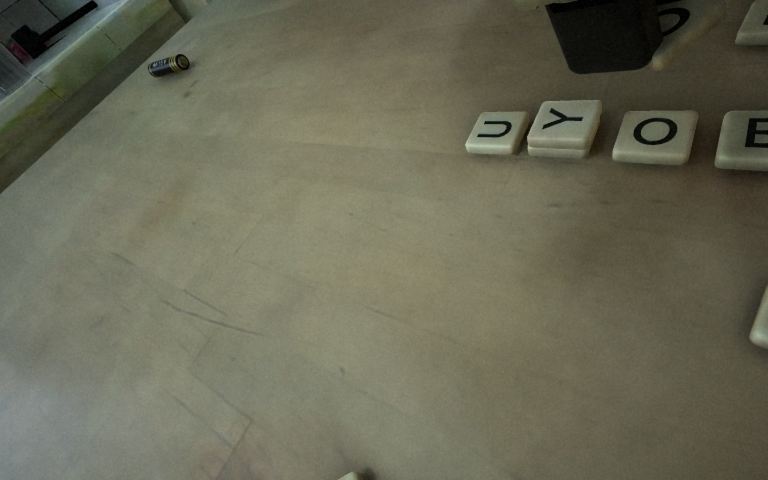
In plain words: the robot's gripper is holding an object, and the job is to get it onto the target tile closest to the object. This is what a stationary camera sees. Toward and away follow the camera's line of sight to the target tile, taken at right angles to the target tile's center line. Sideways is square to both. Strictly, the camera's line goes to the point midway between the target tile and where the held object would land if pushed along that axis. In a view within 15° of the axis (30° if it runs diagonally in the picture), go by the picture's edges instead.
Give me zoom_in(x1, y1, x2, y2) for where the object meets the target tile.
zoom_in(508, 0, 768, 260)
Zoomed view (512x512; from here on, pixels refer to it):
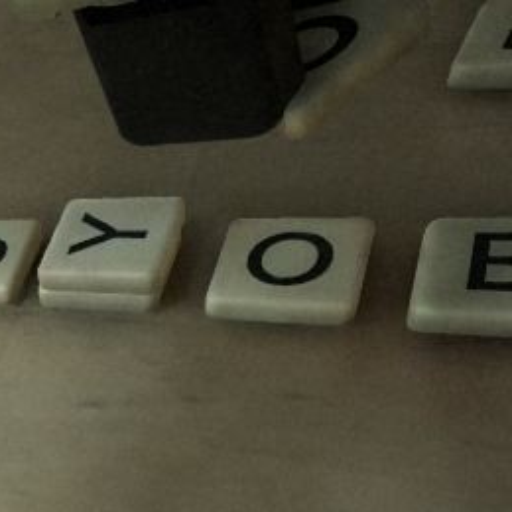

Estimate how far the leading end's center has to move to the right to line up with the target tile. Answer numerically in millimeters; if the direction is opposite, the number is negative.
1.1

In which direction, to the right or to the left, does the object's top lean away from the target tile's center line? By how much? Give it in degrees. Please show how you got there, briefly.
Leading end at (305, 77)
10 mm back along its center line: (288, 10)
If it were straight, that would be at (316, 1)
The difference has a component of 27.6 px to the left
At about 10.01 px/mm, that's 27.6 / 10.01 = 2.8 mm
Its top leans asin(2.8 / 10) = 16° that way, so its leading end points to the right
=> 16° left

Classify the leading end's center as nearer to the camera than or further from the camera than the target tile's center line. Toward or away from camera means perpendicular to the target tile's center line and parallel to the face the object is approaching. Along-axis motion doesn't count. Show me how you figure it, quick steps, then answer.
Leading end at (305, 77), target tile at (289, 257)
Gap along the axis ≈ 25.2 mm
Pushed straight on, it lands at (285, 228)
Its miss has a component of 29.4 px further from the camera
Scale that way ≈ 4.53 px/mm
Offset = 29.4 / 4.53 = 6.5 mm
=> Further
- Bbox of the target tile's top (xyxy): [203, 213, 378, 306]
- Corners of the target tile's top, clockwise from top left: (230, 215), (378, 213), (357, 306), (203, 299)
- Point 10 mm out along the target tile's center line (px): (297, 203)
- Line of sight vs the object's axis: 57°
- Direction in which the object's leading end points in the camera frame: [0.62, 0.54, 0.56]
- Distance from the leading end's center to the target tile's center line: 6.6 mm
